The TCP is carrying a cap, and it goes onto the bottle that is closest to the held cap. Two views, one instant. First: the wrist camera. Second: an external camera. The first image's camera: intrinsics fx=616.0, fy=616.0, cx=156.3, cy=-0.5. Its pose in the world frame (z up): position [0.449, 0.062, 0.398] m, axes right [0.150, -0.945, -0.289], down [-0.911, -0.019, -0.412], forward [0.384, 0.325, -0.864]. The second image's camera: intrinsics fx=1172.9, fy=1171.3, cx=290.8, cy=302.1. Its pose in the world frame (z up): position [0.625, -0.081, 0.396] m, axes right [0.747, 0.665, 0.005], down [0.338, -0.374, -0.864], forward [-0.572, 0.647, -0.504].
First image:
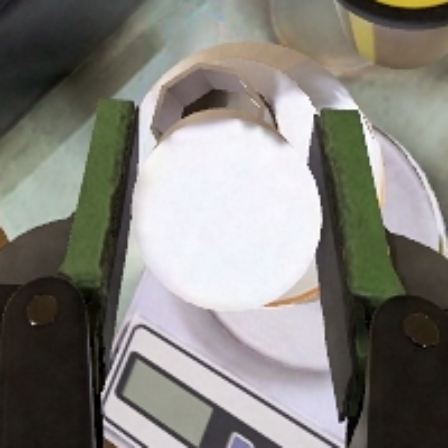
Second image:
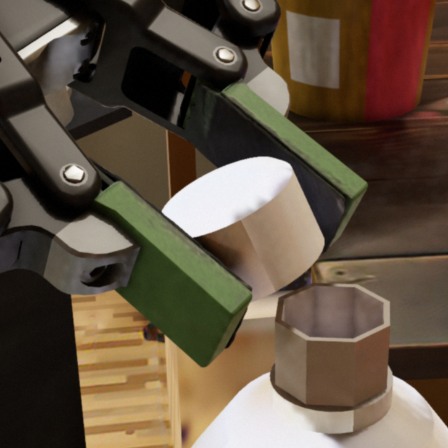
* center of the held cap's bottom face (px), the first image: [223, 189]
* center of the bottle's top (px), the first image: [206, 117]
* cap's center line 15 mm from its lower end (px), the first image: [224, 208]
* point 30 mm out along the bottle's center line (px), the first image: [171, 78]
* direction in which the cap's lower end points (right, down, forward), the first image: [0.09, 0.08, 0.99]
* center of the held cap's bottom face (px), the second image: [257, 267]
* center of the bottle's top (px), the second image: [333, 311]
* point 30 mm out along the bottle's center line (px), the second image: [336, 190]
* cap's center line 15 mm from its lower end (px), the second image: [230, 211]
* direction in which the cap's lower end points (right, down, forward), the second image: [0.39, 0.81, 0.43]
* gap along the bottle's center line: 8.3 mm
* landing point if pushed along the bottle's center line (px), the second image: [257, 299]
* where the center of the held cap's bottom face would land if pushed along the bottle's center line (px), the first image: [230, 195]
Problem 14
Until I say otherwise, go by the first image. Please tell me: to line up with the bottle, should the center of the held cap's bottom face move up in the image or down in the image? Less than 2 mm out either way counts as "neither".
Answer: up
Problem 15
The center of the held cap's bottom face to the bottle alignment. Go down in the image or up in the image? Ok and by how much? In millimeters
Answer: 17.4 mm up
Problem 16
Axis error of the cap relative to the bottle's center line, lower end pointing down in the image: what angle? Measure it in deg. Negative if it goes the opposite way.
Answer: -21
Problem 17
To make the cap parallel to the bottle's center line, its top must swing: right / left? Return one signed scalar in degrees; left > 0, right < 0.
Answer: 11
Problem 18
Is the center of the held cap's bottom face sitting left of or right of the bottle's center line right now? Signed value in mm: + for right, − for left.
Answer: 4.7
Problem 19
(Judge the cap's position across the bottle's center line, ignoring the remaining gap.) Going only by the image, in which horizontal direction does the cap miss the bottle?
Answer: Rightward
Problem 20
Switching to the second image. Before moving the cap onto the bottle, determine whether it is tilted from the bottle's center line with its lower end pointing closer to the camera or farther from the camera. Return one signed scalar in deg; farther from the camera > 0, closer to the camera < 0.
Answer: -2
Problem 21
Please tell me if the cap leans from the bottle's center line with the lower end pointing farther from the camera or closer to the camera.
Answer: closer
